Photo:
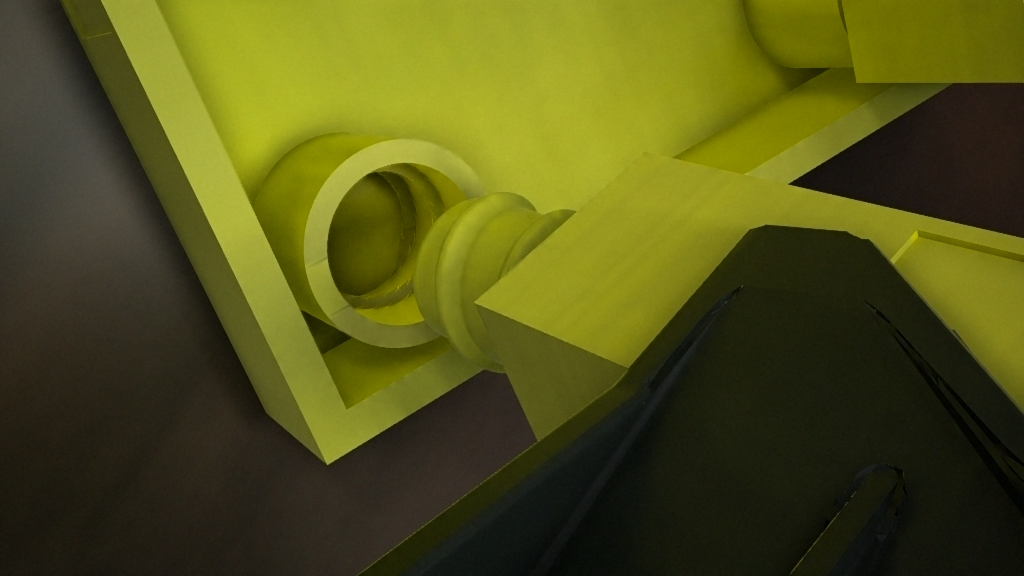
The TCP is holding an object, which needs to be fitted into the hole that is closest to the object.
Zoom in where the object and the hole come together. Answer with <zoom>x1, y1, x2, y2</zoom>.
<zoom>230, 96, 710, 576</zoom>
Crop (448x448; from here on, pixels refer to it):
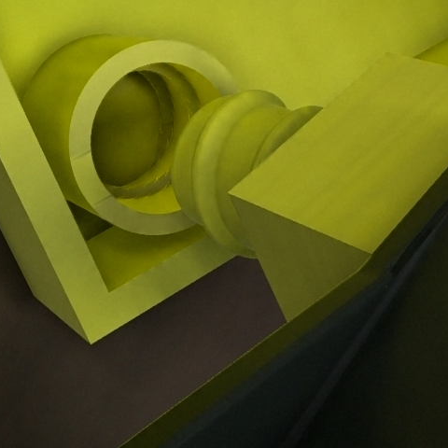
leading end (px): (224, 160)
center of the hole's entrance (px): (163, 138)
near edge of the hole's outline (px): (93, 117)
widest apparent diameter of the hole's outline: 153 px
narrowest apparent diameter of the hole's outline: 138 px
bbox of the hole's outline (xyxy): [91, 63, 229, 214]
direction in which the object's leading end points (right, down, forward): [-0.66, -0.26, 0.71]
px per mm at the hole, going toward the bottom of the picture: 6.2
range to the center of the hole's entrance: 16.3 cm
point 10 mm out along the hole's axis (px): (190, 147)
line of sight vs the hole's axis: 26°
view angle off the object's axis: 43°
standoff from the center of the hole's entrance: 16.5 mm
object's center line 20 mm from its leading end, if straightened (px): (294, 182)
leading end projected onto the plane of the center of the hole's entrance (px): (177, 145)
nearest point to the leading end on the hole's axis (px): (209, 153)

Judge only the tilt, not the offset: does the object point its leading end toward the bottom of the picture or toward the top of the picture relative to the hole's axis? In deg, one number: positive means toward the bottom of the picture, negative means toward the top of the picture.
-3

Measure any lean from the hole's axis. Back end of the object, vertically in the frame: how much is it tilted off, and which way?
3°, down

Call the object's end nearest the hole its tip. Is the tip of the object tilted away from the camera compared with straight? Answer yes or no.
no

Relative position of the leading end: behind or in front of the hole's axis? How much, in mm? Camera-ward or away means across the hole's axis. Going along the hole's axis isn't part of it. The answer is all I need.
behind, 2.8 mm

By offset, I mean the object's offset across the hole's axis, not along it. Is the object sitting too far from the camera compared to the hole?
Yes
